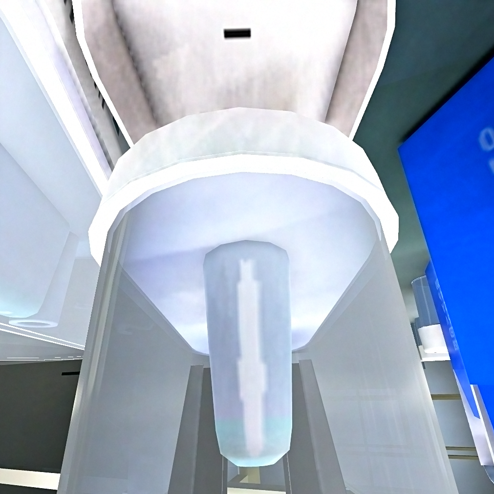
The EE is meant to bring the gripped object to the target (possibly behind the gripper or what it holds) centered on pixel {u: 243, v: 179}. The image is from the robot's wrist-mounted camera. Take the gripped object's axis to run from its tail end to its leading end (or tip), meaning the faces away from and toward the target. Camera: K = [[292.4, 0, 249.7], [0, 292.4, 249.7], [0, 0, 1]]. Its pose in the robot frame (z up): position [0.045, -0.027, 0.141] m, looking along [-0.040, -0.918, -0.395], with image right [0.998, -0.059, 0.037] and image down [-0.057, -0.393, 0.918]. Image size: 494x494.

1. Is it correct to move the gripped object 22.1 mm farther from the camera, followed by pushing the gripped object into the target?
Not yet. That move goes the wrong way. Swing the gripped object's tail end 6.7° farther from the camera, pivoting on its leading end. Shift the gripped object 22.1 mm closer to the camera. Then slide it straight in.

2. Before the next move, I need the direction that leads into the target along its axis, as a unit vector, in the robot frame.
[0.00, 0.00, -1.00]

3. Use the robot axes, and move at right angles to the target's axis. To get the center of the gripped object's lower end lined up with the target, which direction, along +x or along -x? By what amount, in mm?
1.0 mm +x

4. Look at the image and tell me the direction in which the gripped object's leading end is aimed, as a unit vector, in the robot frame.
[-0.02, -0.12, -0.99]

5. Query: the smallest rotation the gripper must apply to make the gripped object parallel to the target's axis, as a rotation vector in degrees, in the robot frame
[7, -1, 0]
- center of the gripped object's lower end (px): (247, 286)
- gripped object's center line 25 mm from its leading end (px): (250, 343)
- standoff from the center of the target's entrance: 41.9 mm
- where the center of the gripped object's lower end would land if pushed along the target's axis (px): (244, 206)
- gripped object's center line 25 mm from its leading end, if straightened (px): (249, 344)
